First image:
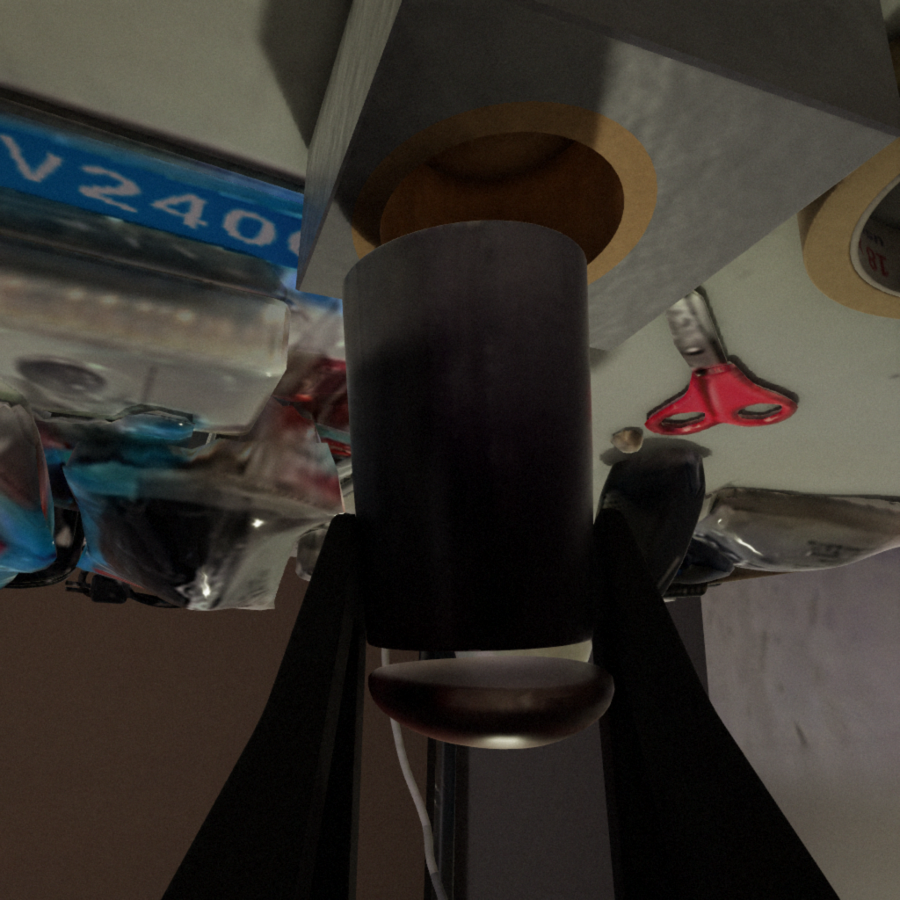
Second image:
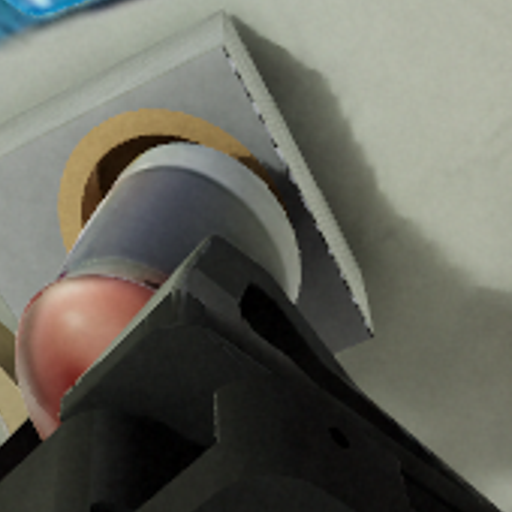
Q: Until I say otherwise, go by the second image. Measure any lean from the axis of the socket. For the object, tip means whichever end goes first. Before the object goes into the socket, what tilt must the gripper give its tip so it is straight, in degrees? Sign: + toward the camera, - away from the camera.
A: +2.6°
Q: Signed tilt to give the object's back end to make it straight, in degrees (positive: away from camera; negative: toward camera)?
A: +2.6°
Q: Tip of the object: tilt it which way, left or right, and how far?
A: 9.0° to the left
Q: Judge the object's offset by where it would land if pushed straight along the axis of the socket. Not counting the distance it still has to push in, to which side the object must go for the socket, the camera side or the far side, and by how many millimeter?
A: To the far side, 3.4 mm.
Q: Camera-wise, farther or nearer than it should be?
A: Nearer
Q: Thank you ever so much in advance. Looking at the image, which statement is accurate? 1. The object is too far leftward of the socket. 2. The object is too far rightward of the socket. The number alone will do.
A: 2
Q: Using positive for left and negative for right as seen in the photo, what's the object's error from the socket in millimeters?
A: -6.2 mm
